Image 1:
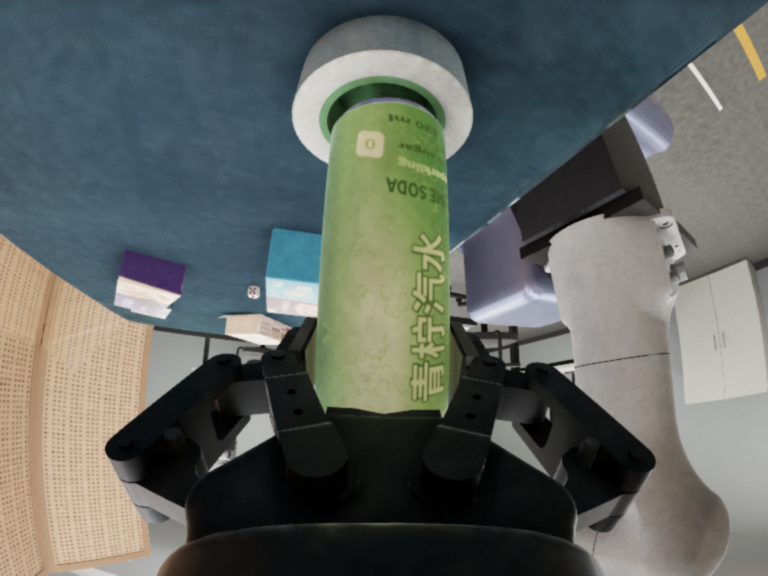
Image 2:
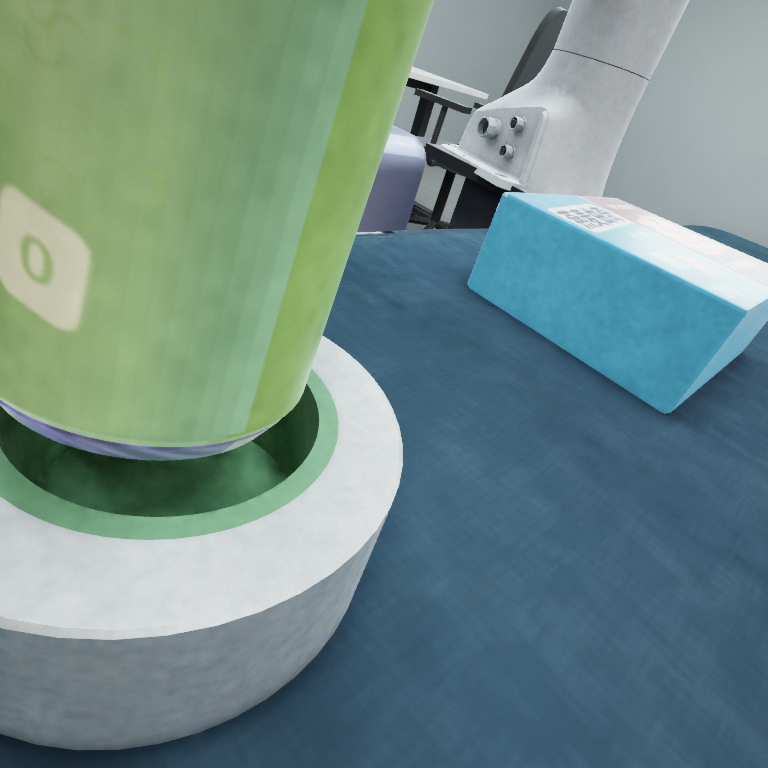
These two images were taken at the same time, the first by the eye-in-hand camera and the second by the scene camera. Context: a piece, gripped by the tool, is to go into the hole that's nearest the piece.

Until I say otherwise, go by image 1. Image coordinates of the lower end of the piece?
[388, 127]
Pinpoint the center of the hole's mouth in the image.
[382, 125]
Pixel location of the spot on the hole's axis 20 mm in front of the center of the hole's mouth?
[381, 153]
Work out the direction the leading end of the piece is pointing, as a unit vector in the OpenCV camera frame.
[0.02, -0.99, 0.16]
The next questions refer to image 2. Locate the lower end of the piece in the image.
[150, 378]
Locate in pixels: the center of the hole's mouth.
[176, 400]
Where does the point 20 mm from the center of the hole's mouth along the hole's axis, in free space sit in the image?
[181, 313]
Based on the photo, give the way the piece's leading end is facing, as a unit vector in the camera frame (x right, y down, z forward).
[-0.35, 0.84, 0.42]
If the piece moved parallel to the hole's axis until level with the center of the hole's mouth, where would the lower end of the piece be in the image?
[149, 399]
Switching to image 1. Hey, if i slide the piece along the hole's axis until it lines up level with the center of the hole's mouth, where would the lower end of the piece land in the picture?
[388, 120]
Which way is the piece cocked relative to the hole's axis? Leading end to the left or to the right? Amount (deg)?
0°
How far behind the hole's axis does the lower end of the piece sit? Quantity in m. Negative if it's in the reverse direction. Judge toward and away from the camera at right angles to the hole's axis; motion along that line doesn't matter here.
-0.0036
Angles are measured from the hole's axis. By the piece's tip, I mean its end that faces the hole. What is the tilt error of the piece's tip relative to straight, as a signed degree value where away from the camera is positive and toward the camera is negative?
-9°
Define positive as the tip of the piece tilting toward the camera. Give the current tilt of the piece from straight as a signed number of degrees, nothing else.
9
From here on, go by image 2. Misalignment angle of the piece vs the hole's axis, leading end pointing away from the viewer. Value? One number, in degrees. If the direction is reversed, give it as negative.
-6
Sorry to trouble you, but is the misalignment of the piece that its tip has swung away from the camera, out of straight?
No
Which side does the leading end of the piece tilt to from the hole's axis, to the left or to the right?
left
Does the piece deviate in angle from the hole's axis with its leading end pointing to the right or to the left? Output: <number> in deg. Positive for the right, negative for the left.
-7
